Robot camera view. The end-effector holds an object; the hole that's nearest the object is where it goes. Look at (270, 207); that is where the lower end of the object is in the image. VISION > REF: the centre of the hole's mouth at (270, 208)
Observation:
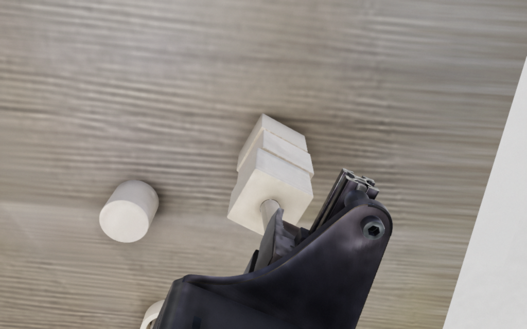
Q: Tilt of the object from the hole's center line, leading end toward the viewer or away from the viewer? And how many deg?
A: away, 1°
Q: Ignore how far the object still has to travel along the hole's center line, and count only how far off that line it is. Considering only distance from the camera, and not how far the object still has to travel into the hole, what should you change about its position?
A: Move it farther from the camera
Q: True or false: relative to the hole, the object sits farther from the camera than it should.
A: False
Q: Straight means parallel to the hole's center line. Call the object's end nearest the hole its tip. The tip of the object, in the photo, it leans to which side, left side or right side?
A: left
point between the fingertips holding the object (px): (286, 249)
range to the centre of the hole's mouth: 23.1 cm
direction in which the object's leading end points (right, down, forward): [-0.08, -0.35, 0.93]
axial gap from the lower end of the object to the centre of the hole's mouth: 4.3 mm
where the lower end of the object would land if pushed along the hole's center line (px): (270, 203)
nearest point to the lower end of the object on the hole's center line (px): (270, 212)
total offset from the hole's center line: 2.5 mm
